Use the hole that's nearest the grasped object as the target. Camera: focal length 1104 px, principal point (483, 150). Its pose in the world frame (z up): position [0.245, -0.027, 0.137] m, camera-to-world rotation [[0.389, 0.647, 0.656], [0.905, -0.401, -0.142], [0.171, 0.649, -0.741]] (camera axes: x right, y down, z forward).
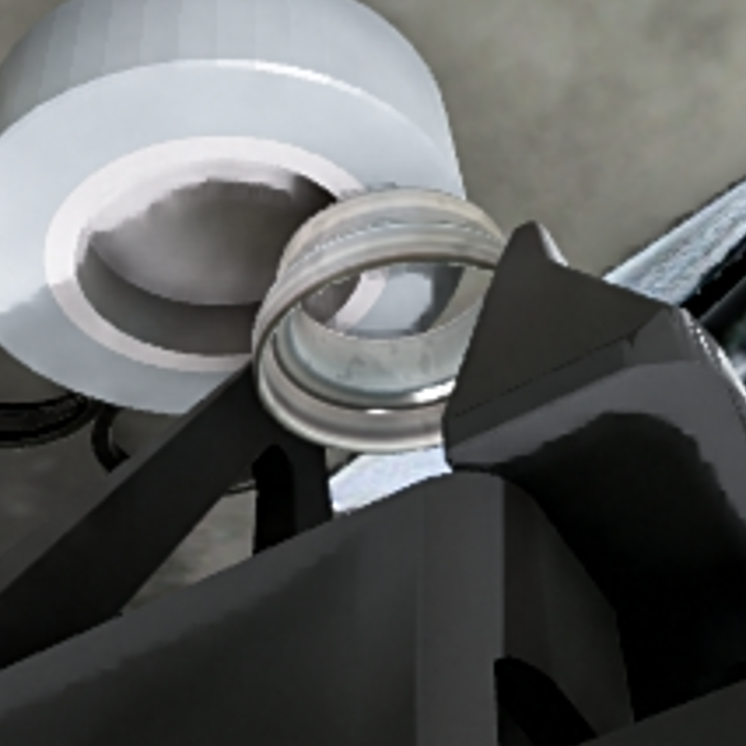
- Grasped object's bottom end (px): (394, 270)
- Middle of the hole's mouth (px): (223, 265)
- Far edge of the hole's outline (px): (237, 355)
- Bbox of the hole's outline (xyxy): [74, 158, 364, 355]
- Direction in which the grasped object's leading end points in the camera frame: [-0.17, -0.64, 0.75]
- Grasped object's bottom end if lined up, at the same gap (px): (223, 279)
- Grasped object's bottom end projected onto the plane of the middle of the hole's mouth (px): (392, 256)

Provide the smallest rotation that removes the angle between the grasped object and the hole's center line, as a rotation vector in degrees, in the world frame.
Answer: [0, 0, 0]

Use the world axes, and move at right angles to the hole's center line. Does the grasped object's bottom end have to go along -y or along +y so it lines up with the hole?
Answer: -y

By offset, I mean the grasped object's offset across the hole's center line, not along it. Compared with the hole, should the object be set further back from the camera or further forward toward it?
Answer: Further forward

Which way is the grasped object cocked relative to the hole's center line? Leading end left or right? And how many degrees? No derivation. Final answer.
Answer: 0°

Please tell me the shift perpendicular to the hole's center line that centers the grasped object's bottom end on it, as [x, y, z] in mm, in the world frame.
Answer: [-12.0, -21.3, 0.0]

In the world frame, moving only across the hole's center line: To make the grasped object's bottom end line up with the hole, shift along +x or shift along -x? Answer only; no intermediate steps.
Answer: -x
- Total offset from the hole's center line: 24.4 mm
